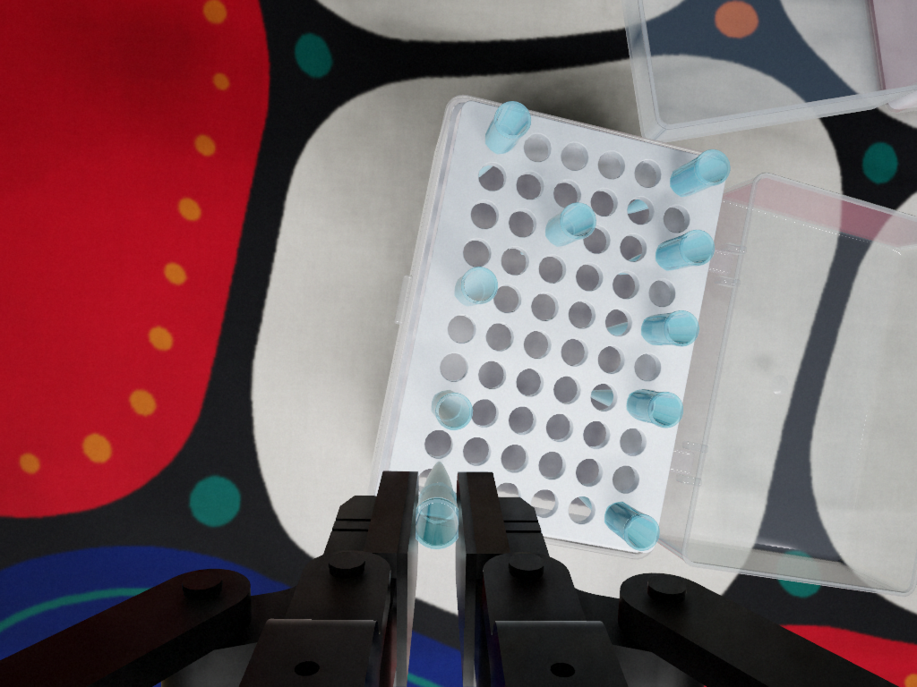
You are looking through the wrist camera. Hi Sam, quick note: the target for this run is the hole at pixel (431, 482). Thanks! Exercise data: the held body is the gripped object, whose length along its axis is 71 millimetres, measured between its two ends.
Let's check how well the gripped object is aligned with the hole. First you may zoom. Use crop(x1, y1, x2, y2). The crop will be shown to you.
crop(370, 400, 470, 500)
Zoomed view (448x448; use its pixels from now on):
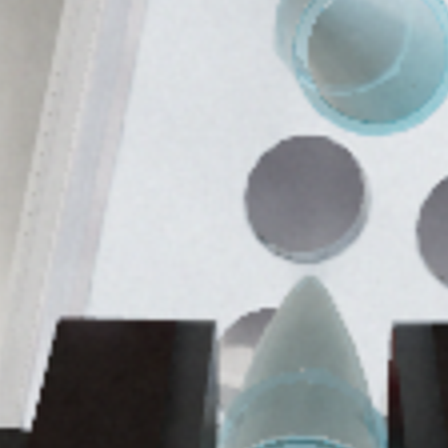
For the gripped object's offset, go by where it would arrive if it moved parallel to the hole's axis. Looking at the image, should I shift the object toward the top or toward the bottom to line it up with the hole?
Shift it toward the bottom of the image.
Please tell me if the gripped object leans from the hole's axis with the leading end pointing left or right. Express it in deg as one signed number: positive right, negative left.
6
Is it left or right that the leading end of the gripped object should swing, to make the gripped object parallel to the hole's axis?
left
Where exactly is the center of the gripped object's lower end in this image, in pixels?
(309, 286)
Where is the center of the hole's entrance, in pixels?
(273, 370)
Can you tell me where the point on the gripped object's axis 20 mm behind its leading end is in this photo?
(307, 342)
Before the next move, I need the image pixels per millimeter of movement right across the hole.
16.6
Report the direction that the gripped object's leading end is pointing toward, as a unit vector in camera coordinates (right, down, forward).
[-0.02, 0.00, 1.00]
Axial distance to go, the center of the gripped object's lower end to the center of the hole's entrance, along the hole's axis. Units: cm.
Can't tell exactly from nearly end-on: roughly 0 to 0.6 cm. A look from the side would settle it.
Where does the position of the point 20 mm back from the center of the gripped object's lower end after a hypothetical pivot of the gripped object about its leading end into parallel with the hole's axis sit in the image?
(343, 341)
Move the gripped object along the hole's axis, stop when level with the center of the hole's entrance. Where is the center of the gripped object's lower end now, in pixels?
(309, 286)
